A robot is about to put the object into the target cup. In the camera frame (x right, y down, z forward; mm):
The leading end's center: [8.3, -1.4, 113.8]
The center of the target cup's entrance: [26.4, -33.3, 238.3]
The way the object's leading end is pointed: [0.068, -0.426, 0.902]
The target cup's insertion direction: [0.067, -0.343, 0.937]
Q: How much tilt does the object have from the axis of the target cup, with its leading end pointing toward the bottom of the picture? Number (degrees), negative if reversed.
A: -5

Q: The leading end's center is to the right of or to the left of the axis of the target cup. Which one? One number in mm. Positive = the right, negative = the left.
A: -9.5

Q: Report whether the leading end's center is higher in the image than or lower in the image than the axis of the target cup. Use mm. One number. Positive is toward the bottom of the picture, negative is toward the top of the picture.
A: -12.9
